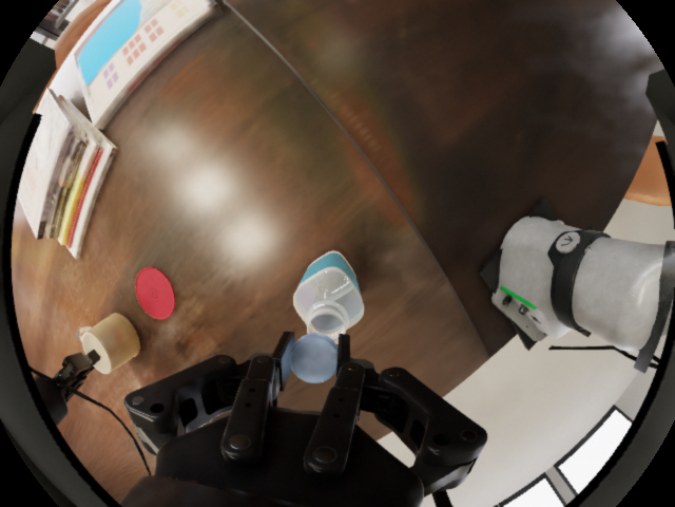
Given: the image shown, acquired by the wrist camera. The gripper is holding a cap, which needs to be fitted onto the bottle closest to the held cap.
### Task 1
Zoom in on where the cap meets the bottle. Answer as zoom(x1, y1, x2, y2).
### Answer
zoom(260, 280, 380, 400)
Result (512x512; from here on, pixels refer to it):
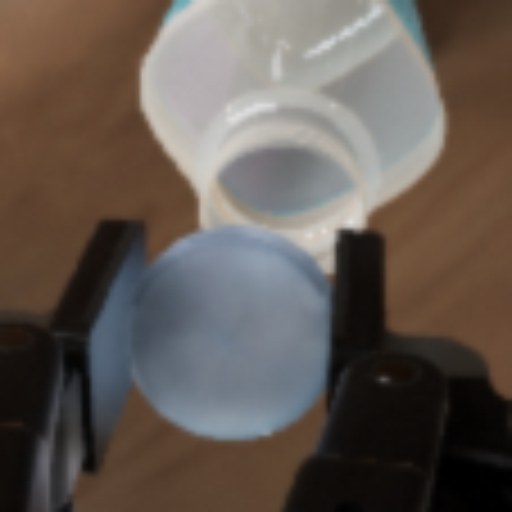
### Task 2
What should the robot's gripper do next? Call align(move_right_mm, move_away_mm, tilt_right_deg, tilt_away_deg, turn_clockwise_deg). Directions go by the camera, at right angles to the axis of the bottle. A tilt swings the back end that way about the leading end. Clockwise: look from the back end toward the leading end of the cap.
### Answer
align(4.9, -12.6, 3, 22, 0)
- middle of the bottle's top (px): (282, 216)
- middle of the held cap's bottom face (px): (237, 322)
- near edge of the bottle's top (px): (292, 140)
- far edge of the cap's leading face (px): (224, 416)
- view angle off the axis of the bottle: 27°
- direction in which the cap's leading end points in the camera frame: [0.00, 0.22, 0.97]
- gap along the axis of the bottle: 13.6 mm
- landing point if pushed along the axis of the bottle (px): (244, 279)
